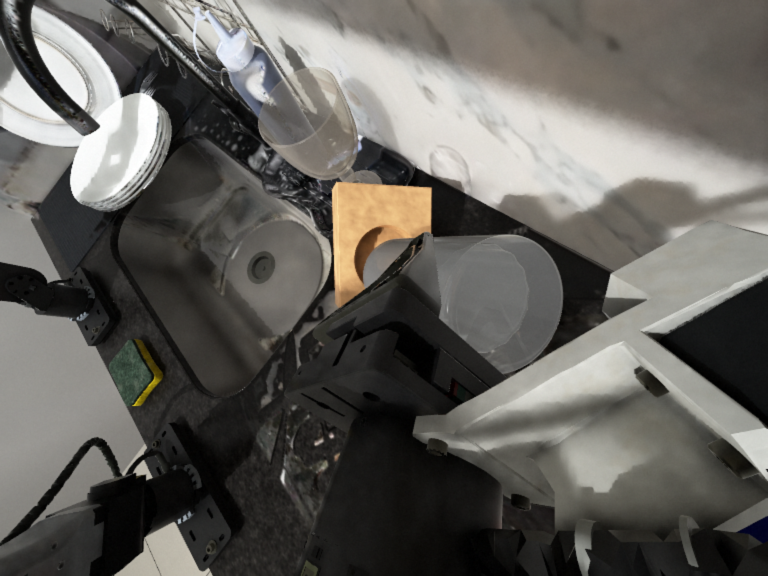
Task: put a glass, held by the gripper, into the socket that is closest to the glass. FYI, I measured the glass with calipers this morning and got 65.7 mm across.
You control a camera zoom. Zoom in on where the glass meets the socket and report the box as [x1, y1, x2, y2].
[280, 130, 550, 400]
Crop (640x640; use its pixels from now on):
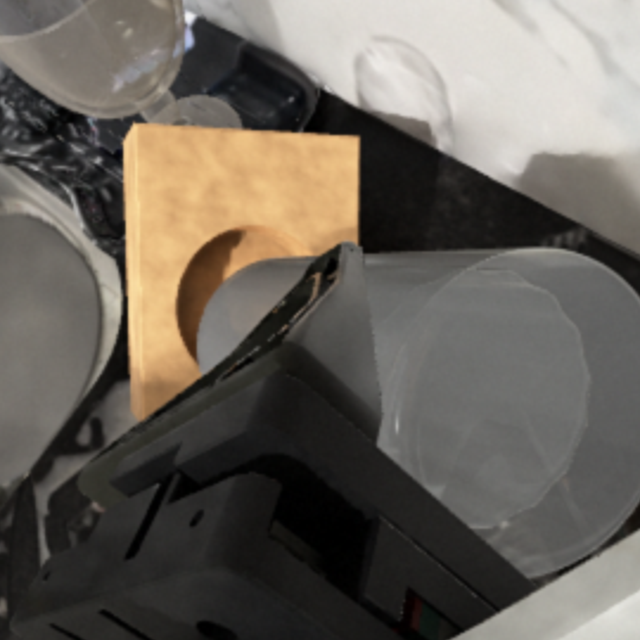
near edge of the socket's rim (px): [176, 295]
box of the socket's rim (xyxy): [175, 225, 330, 388]
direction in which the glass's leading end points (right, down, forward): [-0.28, -0.14, 0.95]
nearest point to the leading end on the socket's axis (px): [290, 310]
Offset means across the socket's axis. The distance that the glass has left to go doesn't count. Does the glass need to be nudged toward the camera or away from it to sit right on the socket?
Away from it
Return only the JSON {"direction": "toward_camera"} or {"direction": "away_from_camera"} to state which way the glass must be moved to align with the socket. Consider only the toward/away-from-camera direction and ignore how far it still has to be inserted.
{"direction": "away_from_camera"}
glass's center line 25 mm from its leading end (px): [304, 351]
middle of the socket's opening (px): [256, 308]
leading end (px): [280, 345]
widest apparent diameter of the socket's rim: 163 px
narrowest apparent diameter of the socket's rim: 154 px
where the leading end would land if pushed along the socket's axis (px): [247, 337]
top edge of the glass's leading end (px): [294, 258]
